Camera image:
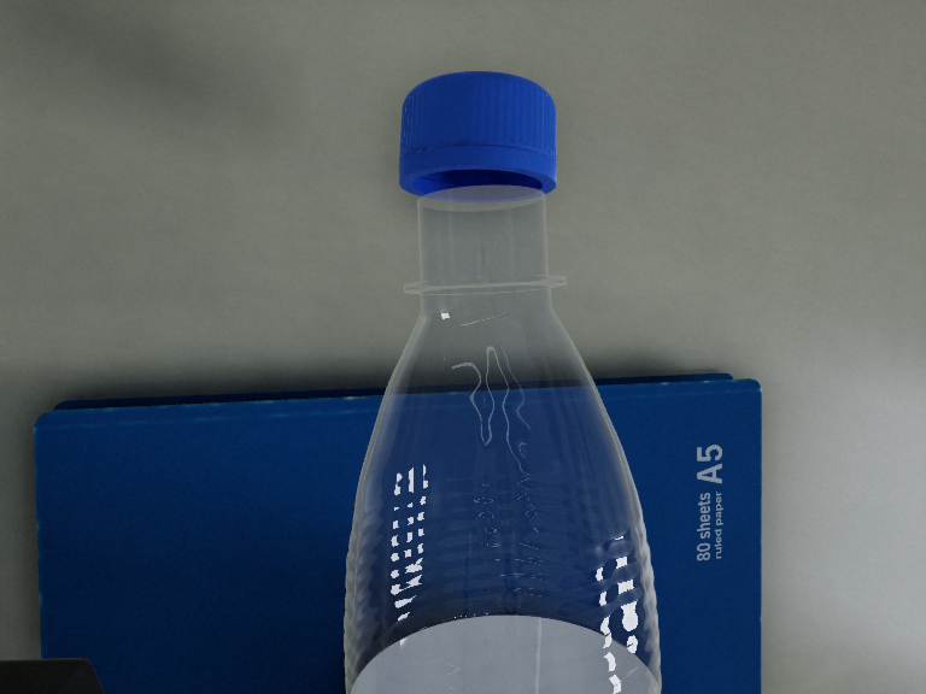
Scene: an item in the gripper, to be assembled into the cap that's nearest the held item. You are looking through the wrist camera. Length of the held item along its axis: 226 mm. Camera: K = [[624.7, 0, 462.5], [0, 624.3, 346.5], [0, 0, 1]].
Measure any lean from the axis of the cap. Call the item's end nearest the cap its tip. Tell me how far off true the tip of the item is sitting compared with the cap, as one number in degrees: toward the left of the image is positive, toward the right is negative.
4°
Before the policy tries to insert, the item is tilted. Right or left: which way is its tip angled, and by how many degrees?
Left, 4 degrees
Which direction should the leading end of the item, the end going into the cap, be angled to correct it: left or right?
right
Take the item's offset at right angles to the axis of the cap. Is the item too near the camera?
Yes
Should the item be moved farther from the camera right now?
Yes
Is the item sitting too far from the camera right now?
No
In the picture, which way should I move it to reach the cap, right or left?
left
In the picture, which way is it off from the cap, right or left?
right
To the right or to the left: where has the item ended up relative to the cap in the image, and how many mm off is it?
To the right, 1 mm
